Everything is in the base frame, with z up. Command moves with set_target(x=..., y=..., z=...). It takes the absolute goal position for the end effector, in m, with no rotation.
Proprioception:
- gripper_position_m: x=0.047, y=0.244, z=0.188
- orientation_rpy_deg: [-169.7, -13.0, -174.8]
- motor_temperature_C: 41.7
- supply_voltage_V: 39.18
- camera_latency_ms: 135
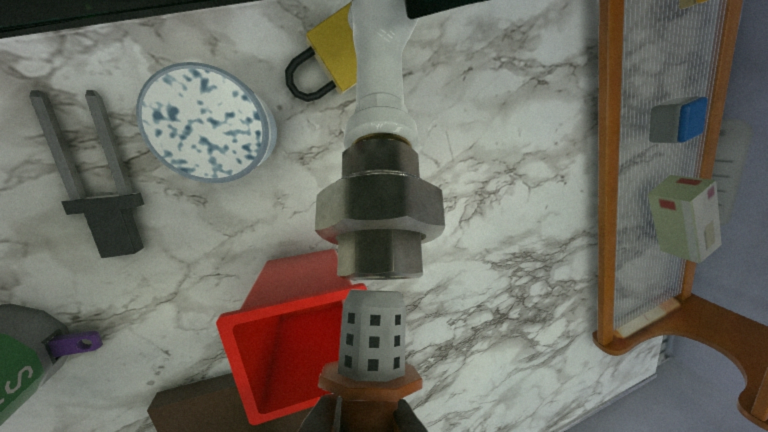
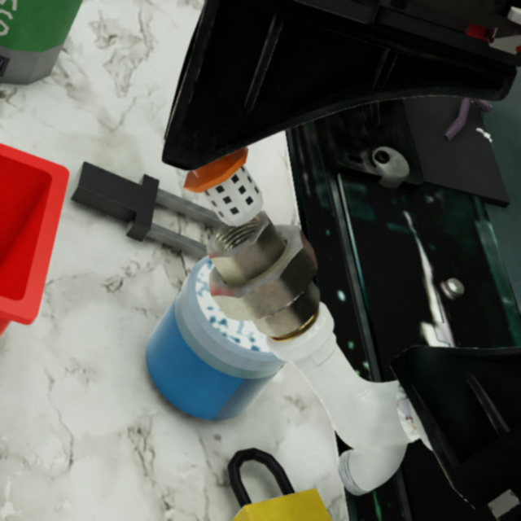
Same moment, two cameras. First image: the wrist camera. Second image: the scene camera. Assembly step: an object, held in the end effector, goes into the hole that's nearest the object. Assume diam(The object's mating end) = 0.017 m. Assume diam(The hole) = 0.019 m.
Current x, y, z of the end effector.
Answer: x=0.047, y=0.244, z=0.188
